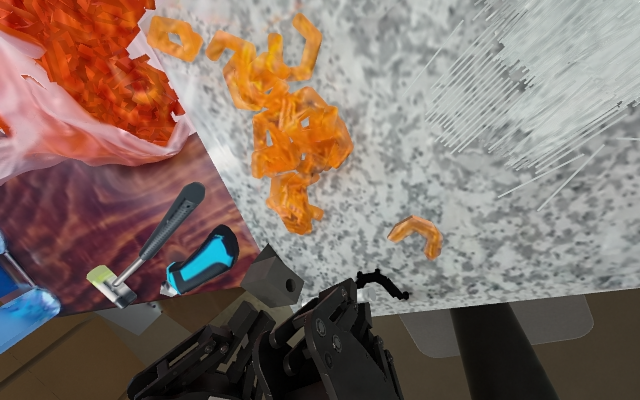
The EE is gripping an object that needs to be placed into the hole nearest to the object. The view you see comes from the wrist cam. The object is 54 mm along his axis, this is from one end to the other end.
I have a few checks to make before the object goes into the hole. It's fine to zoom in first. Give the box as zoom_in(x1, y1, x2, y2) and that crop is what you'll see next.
zoom_in(260, 240, 360, 340)
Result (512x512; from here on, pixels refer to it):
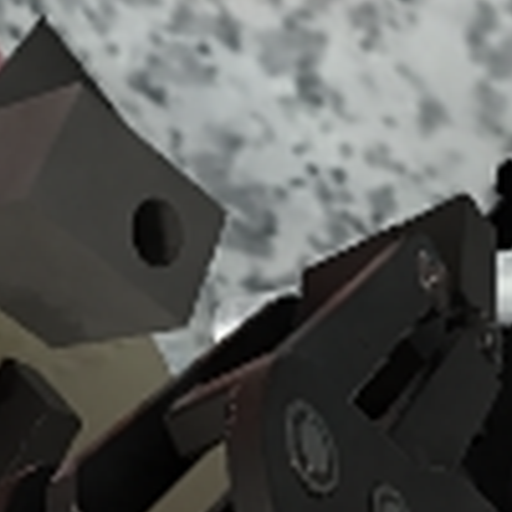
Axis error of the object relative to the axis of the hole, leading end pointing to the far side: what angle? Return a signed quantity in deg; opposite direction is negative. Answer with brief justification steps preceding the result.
If it were straight, the object would be seen about 45° from end-on
It's seen about 46° from end-on
Its tail end leans 46 - 45 = 1° to the far side, so its leading end points to the near side
Final answer: -1
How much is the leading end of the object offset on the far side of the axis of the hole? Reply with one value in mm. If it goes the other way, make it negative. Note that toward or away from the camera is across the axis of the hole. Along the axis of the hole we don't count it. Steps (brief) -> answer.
Leading end at (232, 329), hole at (157, 232)
Gap along the axis ≈ 16.2 mm
Pushed straight in, it lands at (154, 340)
Its miss has a component of 16.5 px to the near side
Scale that way ≈ 5.15 px/mm
Offset = 16.5 / 5.15 = 3.2 mm
Final answer: -3.2
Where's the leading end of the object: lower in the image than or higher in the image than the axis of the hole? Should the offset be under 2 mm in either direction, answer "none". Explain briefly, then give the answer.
Leading end at (232, 329), hole at (157, 232)
Gap along the axis ≈ 16.2 mm
Pushed straight in, it lands at (154, 340)
Its miss has a component of 106.4 px toward the bottom of the picture
Scale that way ≈ 7.2 px/mm
Offset = 106.4 / 7.2 = 14.8 mm
Final answer: Lower
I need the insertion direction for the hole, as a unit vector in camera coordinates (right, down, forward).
[-0.73, 0.34, 0.59]
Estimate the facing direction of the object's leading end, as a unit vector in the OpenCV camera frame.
[-0.75, 0.34, 0.57]
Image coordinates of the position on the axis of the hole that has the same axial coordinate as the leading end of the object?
(233, 216)
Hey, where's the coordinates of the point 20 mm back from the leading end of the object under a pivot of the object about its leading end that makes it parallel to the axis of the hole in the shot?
(341, 313)
